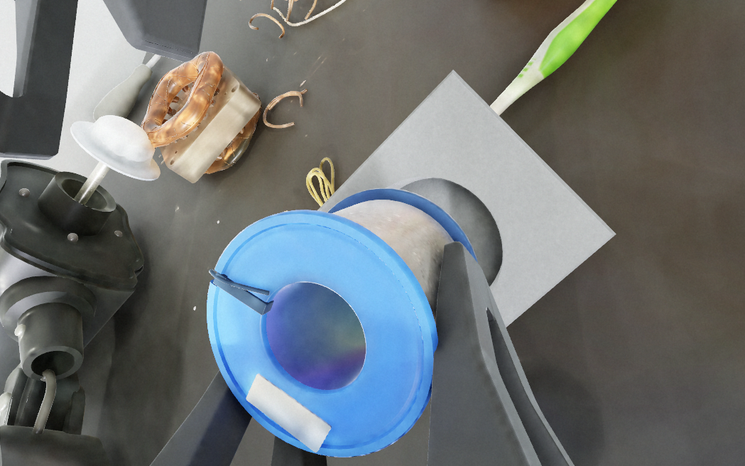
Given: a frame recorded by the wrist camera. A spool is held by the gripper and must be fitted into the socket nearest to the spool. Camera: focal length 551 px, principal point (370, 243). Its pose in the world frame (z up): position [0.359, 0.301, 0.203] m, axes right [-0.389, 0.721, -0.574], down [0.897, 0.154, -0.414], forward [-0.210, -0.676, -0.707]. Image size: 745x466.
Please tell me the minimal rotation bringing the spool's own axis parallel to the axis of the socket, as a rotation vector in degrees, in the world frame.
[-6, -7, 7]
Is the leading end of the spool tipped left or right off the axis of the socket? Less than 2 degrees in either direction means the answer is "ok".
Right
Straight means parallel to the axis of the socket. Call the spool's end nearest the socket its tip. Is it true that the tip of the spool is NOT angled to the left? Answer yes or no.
yes
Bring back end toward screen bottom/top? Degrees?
Toward screen top, 7.2°
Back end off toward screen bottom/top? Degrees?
Toward screen bottom, 7.2°
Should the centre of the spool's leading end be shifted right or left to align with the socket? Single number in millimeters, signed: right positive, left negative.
3
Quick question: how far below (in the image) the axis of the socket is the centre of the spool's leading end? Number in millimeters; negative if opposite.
2
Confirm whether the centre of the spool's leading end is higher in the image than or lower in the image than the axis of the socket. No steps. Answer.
Lower
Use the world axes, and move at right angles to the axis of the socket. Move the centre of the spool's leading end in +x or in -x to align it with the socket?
-x
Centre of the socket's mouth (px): (424, 253)
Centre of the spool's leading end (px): (389, 279)
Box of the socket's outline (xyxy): [350, 176, 502, 328]
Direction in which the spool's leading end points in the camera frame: [0.39, -0.22, 0.89]
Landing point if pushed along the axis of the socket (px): (415, 260)
